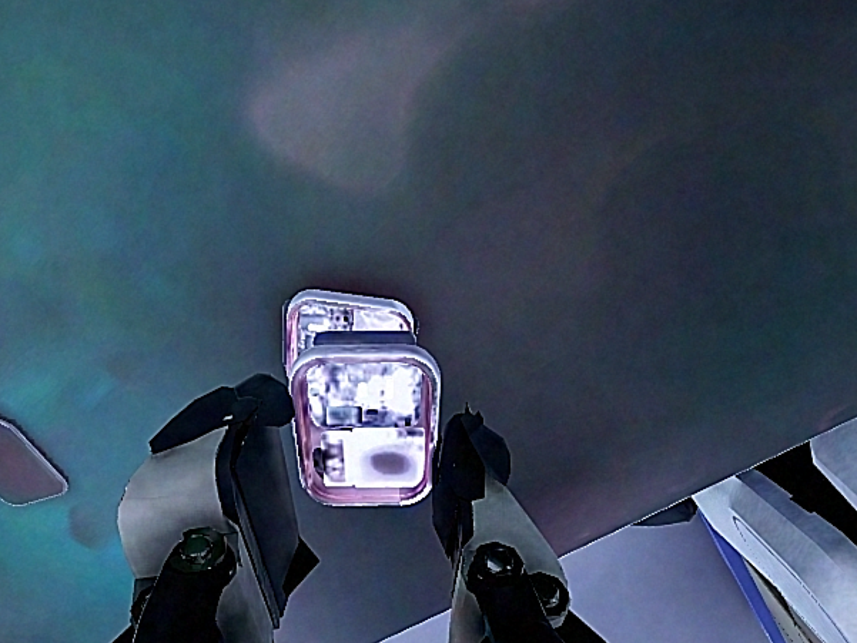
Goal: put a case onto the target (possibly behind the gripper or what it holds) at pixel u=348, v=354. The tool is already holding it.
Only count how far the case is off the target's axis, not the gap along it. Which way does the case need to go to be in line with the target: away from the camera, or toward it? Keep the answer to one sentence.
It needs to go away from the camera.
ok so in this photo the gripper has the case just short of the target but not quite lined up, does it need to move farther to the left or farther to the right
farther to the left
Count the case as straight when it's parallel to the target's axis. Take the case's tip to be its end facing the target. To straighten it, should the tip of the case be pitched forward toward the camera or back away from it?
The tip should be pitched forward toward the camera.
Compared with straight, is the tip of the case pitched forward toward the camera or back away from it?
The tip is pitched back away from the camera.
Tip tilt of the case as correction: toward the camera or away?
As correction, the tip should be tilted 5° toward the camera.
